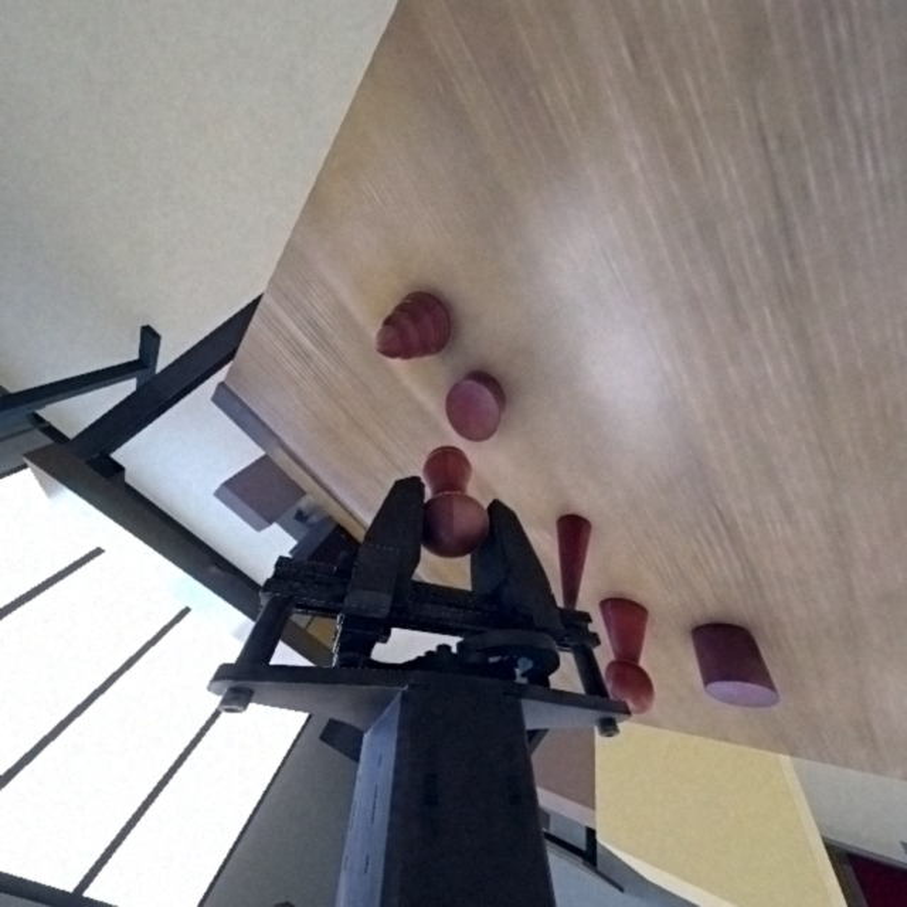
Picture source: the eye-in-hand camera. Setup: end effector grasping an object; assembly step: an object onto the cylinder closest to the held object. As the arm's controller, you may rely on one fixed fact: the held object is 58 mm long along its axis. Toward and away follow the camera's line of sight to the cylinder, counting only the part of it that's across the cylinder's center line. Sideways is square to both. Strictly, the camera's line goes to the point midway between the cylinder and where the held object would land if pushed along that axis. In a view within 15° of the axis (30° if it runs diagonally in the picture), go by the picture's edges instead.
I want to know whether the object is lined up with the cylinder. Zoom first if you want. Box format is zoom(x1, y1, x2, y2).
zoom(270, 380, 570, 680)
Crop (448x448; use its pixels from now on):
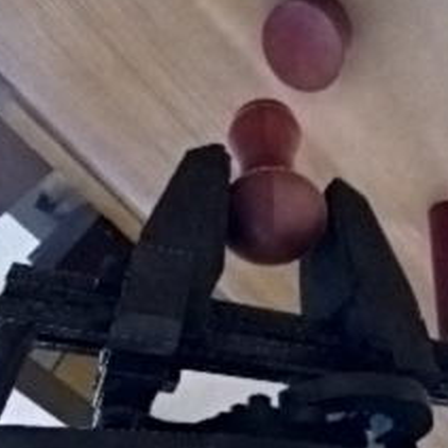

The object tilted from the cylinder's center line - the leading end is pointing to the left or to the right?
Left

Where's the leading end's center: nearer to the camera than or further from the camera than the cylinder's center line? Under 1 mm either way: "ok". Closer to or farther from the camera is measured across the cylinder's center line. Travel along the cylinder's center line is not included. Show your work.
Leading end at [263, 126], cylinder at [300, 50]
Gap along the axis ≈ 36.2 mm
Pushed straight on, it lands at [295, 74]
Its miss has a component of 22.6 px further from the camera
Scale that way ≈ 2.01 px/mm
Offset = 22.6 / 2.01 = 11.2 mm
Answer: Further

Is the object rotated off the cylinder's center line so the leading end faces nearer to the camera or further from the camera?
Further

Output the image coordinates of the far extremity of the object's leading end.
[251, 151]

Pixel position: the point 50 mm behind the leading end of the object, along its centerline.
[273, 227]

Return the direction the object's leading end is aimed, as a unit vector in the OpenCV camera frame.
[-0.07, -0.48, 0.88]

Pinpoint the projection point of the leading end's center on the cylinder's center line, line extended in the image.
[267, 100]
